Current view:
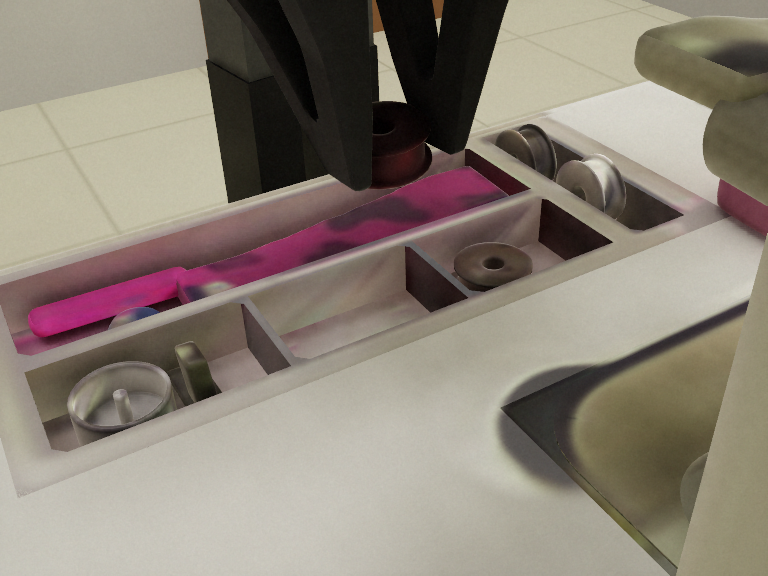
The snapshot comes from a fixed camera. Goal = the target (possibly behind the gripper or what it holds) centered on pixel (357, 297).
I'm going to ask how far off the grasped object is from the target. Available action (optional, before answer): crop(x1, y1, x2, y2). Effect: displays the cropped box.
crop(150, 0, 620, 470)
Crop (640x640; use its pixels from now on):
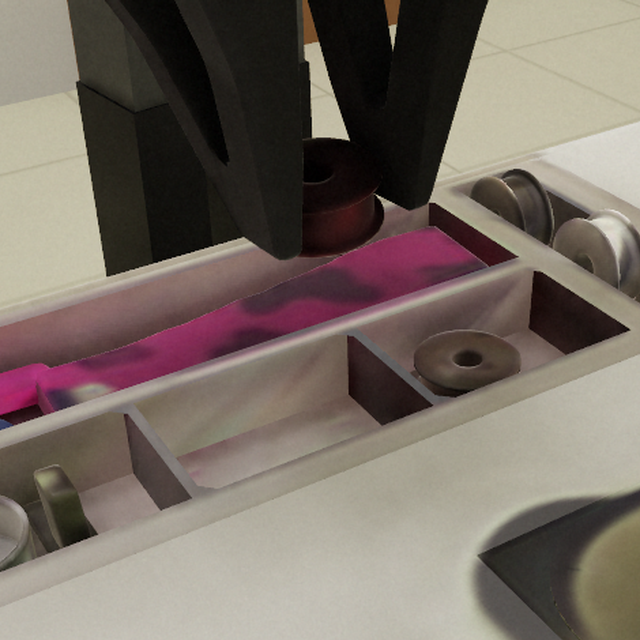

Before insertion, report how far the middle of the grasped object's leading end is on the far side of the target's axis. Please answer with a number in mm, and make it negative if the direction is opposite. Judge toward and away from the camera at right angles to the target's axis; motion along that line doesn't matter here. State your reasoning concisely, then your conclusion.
Bottom at (318, 219), target at (282, 404)
Gap along the axis ≈ 36.1 mm
Pushed straight in, it lands at (325, 407)
Its miss has a component of 4.7 px closer to the camera
Scale that way ≈ 3.37 px/mm
Offset = 4.7 / 3.37 = 1.4 mm
Answer: -1.4

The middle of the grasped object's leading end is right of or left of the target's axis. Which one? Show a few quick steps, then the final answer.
Bottom at (318, 219), target at (282, 404)
Gap along the axis ≈ 36.1 mm
Pushed straight in, it lands at (325, 407)
Its miss has a component of 42.7 px right
Scale that way ≈ 5.75 px/mm
Offset = 42.7 / 5.75 = 7.4 mm
Answer: right

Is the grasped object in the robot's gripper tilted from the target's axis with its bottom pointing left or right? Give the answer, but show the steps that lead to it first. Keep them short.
Bottom at (318, 219)
10 mm back along its center line: (313, 163)
If it were straight, that would be at (316, 159)
The difference has a component of 3.1 px left
At about 6.66 px/mm, that's 3.1 / 6.66 = 0.5 mm
Its top leans asin(0.5 / 10) = 3° that way, so its bottom points right
Answer: right

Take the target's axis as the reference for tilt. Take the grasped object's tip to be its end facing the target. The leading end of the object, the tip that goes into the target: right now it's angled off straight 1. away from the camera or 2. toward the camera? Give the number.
1
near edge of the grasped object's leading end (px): (321, 257)
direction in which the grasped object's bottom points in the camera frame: [0.07, 0.74, 0.67]
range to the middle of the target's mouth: 20.2 cm
